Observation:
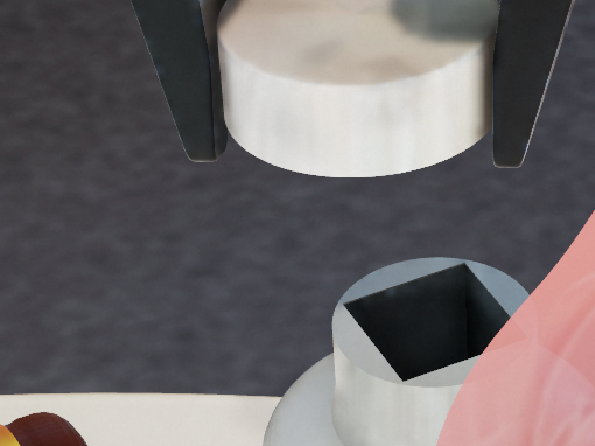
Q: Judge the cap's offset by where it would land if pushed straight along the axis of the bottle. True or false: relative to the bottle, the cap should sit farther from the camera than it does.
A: True
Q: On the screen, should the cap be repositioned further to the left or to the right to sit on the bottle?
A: It should be repositioned further to the right.
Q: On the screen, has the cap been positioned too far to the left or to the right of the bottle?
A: It has been positioned too far to the left.
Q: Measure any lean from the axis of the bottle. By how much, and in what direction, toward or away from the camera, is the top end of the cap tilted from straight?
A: 5° away from the camera
